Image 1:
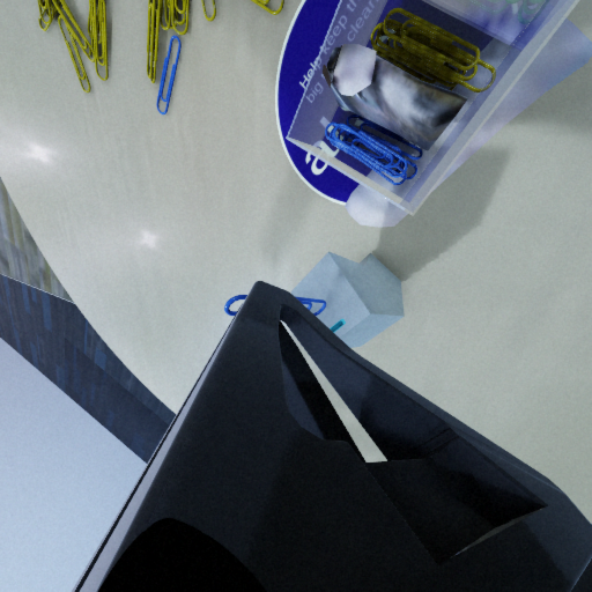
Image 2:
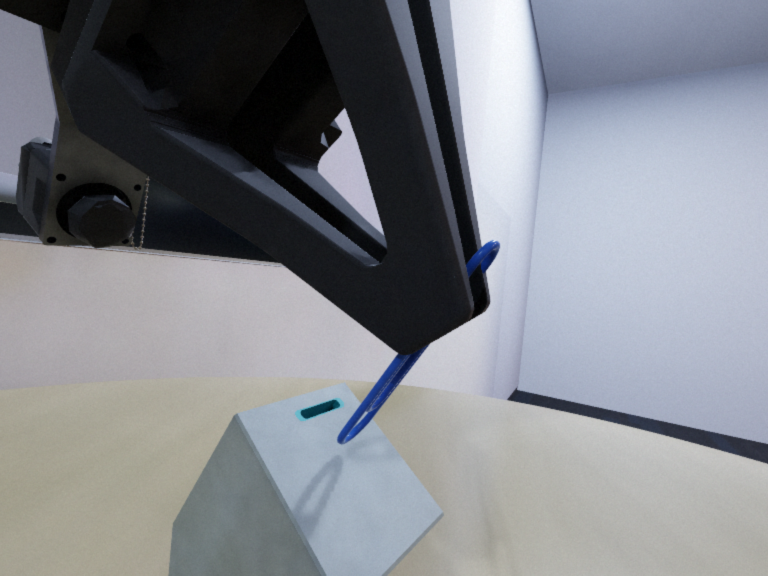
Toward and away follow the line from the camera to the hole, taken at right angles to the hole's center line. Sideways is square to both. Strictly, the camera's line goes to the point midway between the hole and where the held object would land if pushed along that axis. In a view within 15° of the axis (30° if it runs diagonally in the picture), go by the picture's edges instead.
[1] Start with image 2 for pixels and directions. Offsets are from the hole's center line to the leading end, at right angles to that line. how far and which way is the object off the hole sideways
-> 8 mm right

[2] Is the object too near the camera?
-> Yes

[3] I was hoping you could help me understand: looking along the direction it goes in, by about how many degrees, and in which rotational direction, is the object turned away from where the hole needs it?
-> 7° counterclockwise
